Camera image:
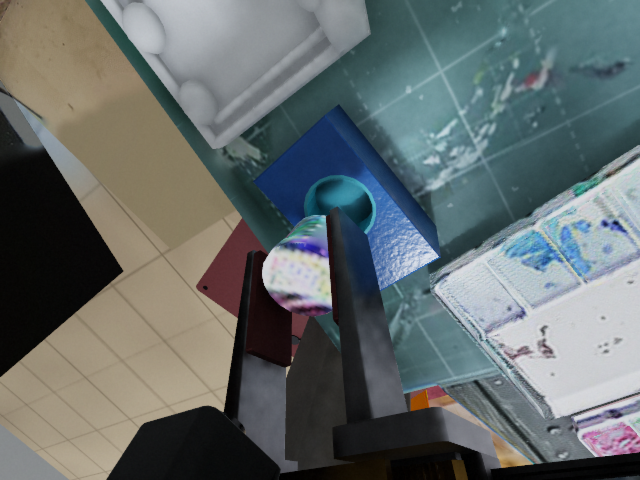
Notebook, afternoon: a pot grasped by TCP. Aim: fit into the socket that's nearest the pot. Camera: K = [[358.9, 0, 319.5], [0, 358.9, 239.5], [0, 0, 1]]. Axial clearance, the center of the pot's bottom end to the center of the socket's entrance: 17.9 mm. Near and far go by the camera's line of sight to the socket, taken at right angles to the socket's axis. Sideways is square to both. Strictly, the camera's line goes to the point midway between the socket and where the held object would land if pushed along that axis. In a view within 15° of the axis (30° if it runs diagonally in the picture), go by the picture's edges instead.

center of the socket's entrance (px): [339, 210]
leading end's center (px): [321, 243]
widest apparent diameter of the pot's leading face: 63 px
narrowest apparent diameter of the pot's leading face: 53 px
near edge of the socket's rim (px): [352, 181]
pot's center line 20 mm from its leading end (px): [310, 267]
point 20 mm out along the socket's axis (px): [331, 228]
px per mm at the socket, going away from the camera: 1.9
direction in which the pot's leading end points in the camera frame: [0.23, -0.47, 0.85]
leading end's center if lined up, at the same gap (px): [332, 226]
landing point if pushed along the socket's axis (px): [329, 226]
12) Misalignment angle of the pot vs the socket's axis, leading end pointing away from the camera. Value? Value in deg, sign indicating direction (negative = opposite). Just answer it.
-1
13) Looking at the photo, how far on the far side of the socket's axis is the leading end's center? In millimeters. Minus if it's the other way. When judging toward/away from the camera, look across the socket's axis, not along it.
9.9
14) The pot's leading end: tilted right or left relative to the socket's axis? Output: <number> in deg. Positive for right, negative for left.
1
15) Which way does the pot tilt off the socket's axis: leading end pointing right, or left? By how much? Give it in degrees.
1° right
